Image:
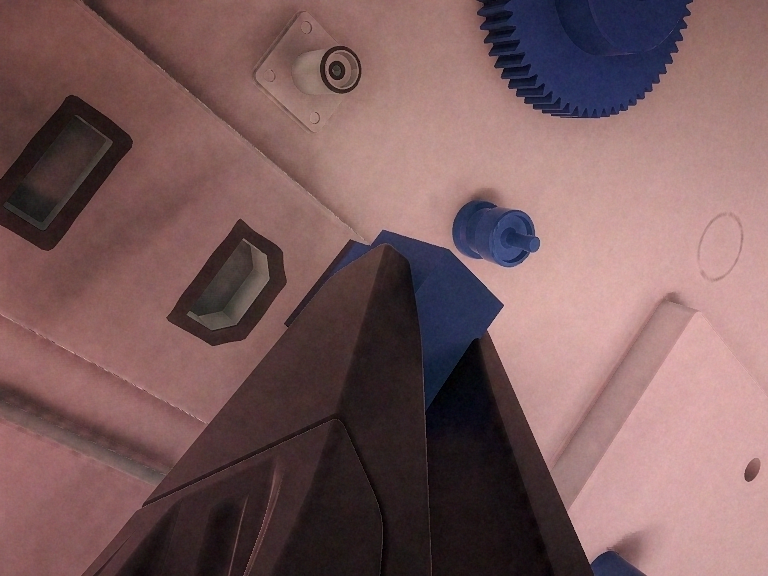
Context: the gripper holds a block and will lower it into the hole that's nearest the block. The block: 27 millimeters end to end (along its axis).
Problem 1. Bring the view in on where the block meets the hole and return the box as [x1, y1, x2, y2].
[140, 100, 480, 440]
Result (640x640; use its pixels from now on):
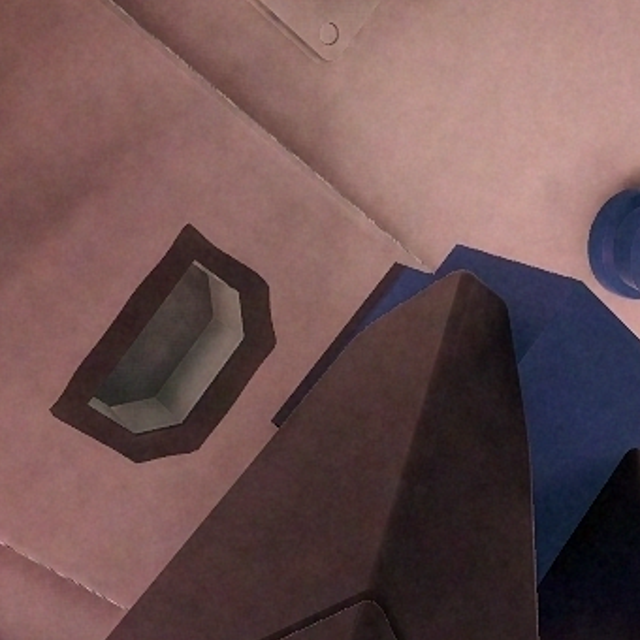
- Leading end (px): (366, 368)
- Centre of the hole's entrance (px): (178, 357)
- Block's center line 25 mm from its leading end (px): (526, 452)
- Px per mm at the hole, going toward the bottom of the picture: 9.2
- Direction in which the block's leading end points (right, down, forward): [-0.49, -0.21, 0.85]
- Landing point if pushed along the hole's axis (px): (236, 292)
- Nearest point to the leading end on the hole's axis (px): (295, 452)
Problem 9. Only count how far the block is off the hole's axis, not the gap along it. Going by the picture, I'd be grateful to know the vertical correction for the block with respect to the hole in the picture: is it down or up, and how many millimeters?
Down, 6.2 mm
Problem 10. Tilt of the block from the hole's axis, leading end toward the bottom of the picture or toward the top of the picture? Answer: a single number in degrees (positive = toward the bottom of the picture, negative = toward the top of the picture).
1
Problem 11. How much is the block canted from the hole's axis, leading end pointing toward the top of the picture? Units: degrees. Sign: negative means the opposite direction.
-1
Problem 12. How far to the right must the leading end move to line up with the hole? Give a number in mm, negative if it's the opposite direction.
-6.6
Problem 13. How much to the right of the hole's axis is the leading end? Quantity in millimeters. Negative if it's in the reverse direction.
6.6
